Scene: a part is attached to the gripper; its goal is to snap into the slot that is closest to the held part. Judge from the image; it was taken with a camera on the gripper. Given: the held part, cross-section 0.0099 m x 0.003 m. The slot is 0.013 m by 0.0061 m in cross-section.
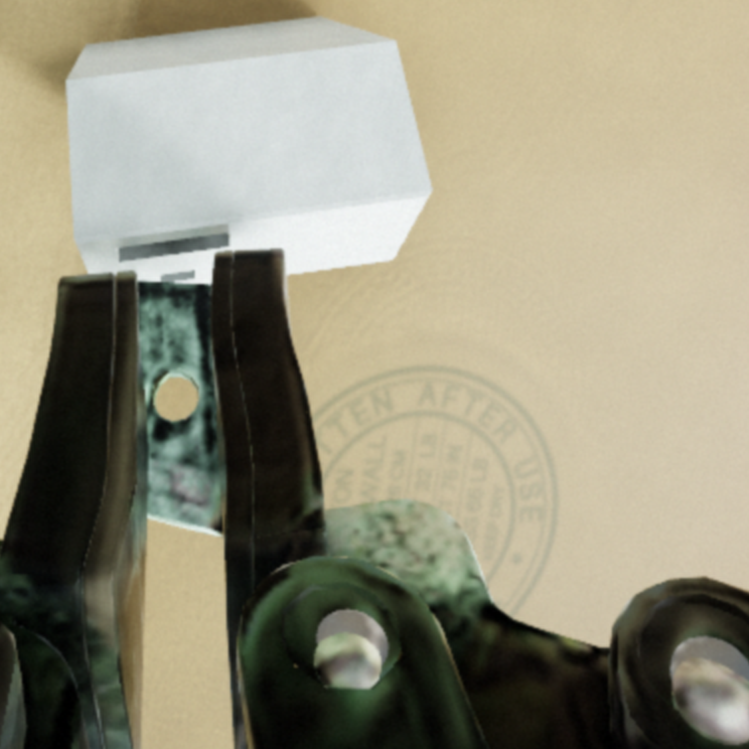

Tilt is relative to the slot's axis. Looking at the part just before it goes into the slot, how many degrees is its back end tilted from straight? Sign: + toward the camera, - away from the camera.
+5°

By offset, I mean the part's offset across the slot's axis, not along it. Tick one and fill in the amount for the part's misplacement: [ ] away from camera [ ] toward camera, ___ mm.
Away from camera, 1.8 mm

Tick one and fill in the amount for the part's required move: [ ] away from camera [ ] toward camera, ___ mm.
Toward camera, 1.8 mm

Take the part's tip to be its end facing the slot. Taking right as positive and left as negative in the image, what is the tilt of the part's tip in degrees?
4°

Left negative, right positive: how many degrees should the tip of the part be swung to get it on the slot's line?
-4°

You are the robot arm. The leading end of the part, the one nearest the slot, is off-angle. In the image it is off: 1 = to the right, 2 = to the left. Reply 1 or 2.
1
